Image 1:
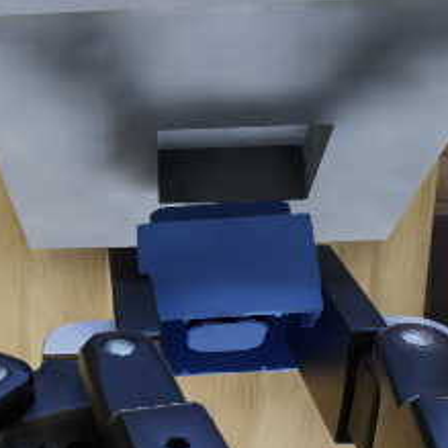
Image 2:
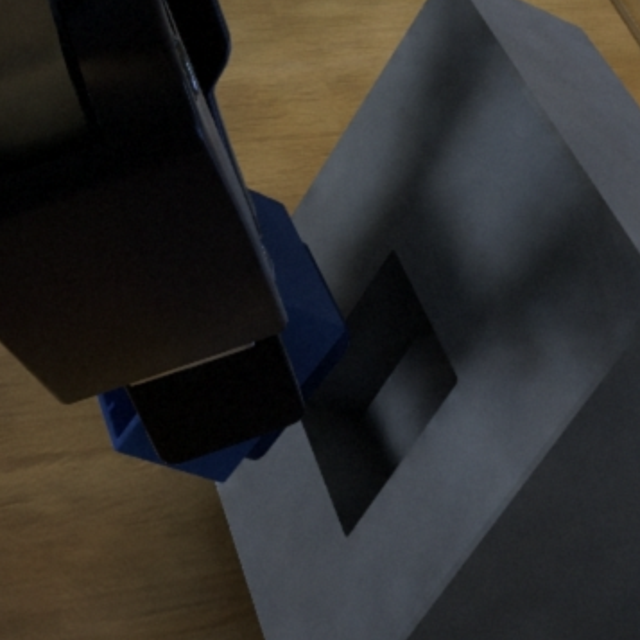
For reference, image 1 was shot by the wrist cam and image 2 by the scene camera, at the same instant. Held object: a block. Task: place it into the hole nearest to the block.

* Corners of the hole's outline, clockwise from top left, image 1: (157, 130), (334, 124), (307, 199), (158, 204)
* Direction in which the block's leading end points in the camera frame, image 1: [-0.02, -0.91, 0.42]
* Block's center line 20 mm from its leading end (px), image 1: (226, 328)

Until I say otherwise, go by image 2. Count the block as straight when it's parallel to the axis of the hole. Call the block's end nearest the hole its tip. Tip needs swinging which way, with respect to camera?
Toward the camera.

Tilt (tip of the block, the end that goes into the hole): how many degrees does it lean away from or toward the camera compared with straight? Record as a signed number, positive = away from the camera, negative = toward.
5°
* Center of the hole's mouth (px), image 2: (370, 390)
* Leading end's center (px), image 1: (217, 236)
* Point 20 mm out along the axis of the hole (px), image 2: (259, 360)
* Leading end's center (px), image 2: (279, 350)
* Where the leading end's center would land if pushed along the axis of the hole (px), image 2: (359, 372)
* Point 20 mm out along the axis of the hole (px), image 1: (243, 259)
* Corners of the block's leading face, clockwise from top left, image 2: (304, 234), (356, 341), (254, 470), (210, 358)

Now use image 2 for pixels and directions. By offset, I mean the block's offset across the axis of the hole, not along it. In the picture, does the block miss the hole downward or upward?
It misses upward in the picture.

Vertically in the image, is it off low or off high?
High

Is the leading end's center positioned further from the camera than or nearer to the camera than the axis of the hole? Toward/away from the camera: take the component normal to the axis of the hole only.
Further

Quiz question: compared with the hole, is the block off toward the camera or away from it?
Away from it
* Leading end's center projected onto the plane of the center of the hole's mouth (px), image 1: (213, 169)

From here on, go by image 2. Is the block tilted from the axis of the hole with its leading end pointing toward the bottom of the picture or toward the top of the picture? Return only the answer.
Down

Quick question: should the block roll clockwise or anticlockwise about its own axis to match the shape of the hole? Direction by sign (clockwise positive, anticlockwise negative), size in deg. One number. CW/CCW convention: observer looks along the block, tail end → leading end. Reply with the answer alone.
1
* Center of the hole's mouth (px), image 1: (238, 167)
